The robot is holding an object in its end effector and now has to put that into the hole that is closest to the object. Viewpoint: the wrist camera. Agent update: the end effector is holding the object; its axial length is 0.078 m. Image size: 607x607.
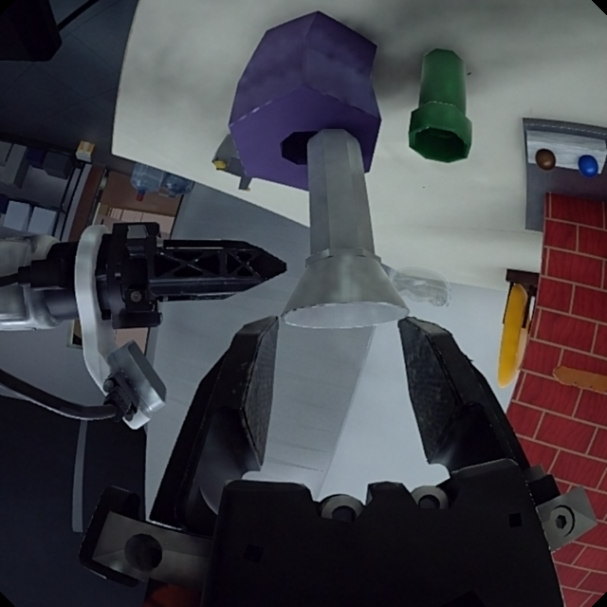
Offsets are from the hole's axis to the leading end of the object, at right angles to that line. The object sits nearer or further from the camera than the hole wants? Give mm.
Nearer, 3 mm.
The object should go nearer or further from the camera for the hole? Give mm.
Further, 3 mm.
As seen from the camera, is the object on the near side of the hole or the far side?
near
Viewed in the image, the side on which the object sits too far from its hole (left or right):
Right
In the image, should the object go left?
Yes
